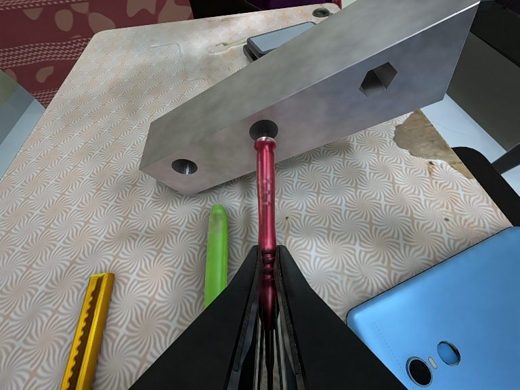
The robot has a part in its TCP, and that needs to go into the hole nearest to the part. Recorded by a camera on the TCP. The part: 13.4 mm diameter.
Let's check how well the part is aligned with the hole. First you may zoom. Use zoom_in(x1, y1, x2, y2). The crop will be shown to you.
zoom_in(200, 90, 330, 220)
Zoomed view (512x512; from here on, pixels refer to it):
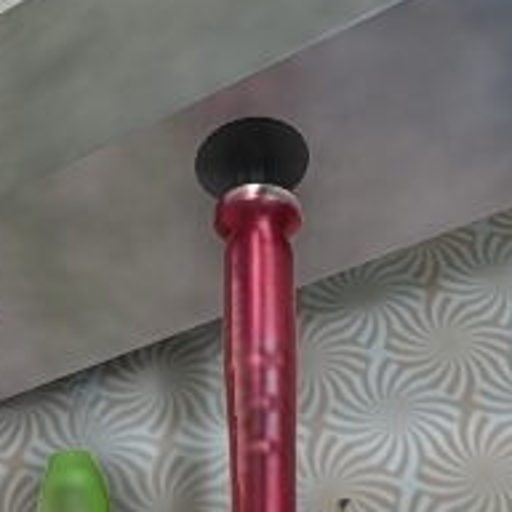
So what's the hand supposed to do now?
Swing the part's rear end 6° right and 6° closer to the camera, pivoting on its leading end. Move the part 2 mm closer to the camera. Then slide it straight in.
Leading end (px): (257, 207)
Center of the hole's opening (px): (252, 164)
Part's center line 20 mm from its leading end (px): (259, 319)
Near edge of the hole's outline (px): (245, 117)
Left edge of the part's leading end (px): (214, 211)
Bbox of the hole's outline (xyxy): [194, 116, 309, 206]
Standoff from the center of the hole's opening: 7 mm
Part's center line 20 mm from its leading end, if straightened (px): (272, 310)
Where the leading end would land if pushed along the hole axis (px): (252, 174)
